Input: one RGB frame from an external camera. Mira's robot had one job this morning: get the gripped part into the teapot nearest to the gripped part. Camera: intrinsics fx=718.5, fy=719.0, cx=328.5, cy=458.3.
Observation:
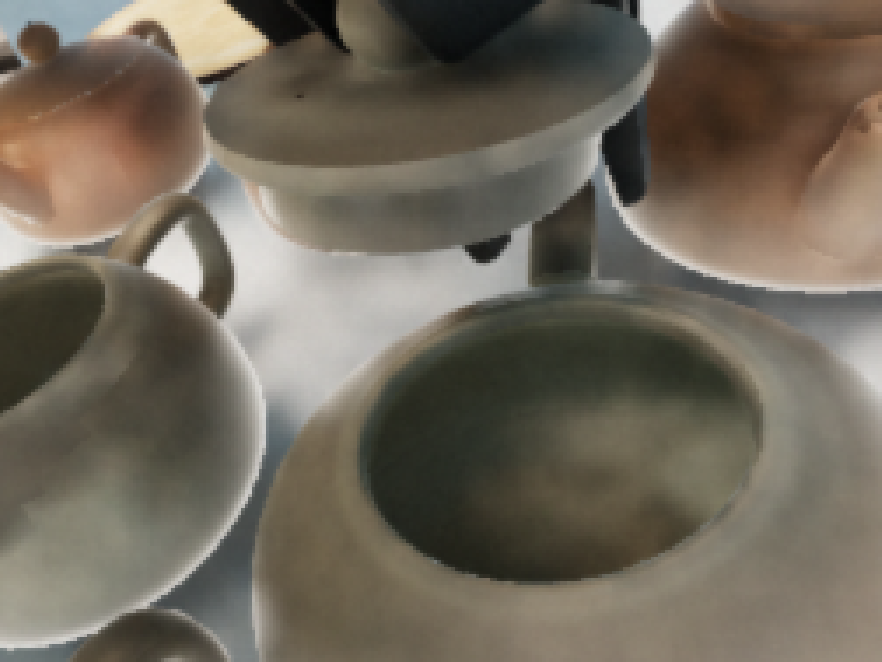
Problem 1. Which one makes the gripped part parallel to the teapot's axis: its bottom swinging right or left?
Right
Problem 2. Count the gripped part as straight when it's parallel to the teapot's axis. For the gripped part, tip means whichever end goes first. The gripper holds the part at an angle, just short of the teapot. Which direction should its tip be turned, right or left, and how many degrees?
Right, 7 degrees
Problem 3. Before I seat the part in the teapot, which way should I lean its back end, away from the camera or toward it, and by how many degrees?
Toward the camera, by 3 degrees.
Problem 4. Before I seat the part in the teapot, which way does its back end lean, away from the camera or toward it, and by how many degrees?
Away from the camera, by 3 degrees.
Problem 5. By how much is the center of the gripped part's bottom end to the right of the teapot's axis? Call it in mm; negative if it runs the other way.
-7.2
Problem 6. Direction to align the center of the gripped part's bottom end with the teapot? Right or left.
Right
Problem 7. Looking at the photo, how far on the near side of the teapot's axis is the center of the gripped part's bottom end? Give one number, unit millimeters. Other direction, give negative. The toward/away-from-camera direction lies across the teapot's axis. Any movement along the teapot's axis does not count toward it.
-22.1
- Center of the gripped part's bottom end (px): [423, 169]
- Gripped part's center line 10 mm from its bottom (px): [415, 72]
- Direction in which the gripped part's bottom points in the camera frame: [0.18, 0.69, 0.70]
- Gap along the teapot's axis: 19.7 mm
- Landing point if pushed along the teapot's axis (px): [455, 310]
